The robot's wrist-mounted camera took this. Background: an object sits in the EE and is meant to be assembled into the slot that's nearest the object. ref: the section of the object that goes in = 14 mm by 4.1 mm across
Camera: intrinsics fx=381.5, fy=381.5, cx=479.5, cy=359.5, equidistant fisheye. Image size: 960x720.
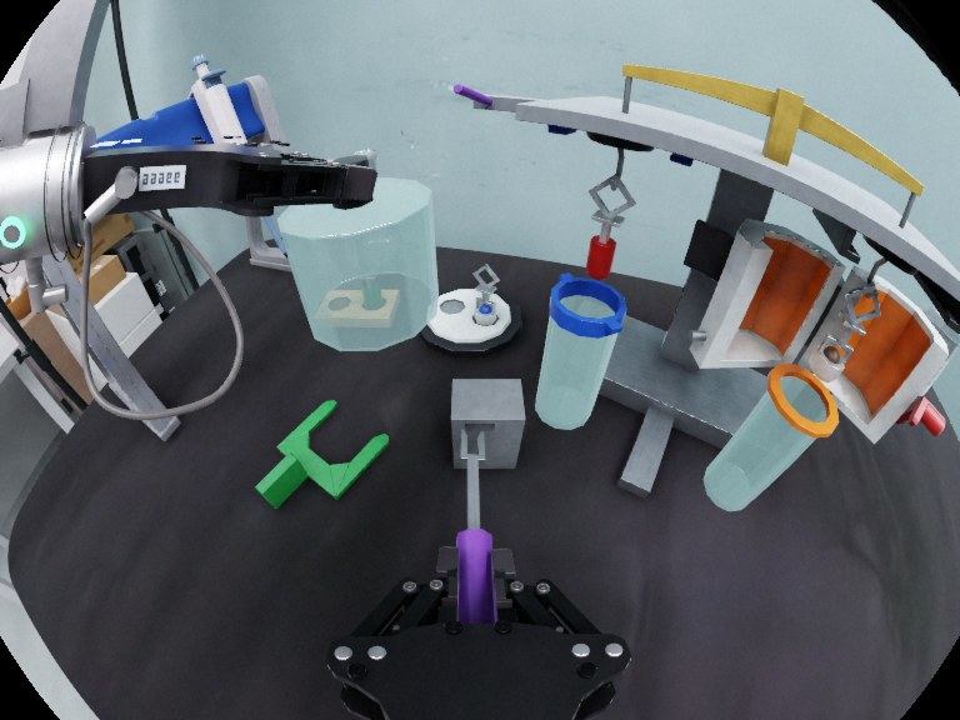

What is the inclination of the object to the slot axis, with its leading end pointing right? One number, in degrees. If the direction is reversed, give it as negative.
0
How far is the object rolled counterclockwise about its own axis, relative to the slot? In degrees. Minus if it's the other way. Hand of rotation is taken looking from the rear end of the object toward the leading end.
-8
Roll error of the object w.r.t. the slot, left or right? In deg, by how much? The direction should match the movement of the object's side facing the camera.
8° right
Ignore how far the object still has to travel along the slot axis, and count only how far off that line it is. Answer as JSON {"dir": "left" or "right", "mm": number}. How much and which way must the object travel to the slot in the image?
{"dir": "right", "mm": 4.7}
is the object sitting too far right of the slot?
no
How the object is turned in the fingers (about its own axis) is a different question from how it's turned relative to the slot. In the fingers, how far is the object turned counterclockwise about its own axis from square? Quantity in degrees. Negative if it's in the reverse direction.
-6
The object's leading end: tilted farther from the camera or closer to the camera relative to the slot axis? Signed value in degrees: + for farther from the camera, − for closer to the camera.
+8
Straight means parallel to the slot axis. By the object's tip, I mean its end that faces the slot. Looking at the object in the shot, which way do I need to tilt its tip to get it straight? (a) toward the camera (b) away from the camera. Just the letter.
a
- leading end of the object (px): [472, 432]
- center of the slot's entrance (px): [479, 427]
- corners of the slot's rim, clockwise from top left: [464, 423], [495, 423], [494, 431], [464, 431]
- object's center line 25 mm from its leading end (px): [472, 465]
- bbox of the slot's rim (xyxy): [464, 423, 495, 431]
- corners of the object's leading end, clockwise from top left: [460, 428], [484, 431], [483, 435], [460, 433]
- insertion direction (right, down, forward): [-0.02, -0.70, 0.71]
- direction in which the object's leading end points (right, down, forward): [-0.02, -0.59, 0.81]
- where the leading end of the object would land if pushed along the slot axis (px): [472, 425]
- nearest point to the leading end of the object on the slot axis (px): [480, 433]
